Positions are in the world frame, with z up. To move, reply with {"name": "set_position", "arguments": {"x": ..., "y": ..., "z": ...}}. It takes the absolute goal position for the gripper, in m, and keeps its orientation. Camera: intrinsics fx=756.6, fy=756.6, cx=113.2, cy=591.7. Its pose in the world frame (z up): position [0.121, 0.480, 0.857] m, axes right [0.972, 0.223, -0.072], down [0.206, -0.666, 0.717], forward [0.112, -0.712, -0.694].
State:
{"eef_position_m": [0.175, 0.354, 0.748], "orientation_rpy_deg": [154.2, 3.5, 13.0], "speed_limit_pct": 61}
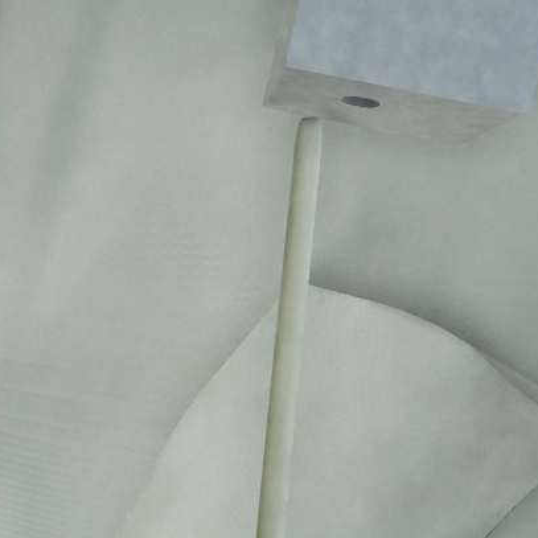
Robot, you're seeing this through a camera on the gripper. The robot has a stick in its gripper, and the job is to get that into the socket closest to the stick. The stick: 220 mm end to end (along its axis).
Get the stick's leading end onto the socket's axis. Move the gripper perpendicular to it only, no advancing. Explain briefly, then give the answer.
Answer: Now at [0.175, 0.354, 0.748]
Move by [0.006, 0.002, 0.003]
x: 0.175 + 0.006 = 0.181
y: 0.354 + 0.002 = 0.356
z: 0.748 + 0.003 = 0.751
=> {"name": "set_position", "arguments": {"x": 0.181, "y": 0.356, "z": 0.751}}

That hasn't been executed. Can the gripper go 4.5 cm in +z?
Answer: {"name": "set_position", "arguments": {"x": 0.175, "y": 0.354, "z": 0.793}}
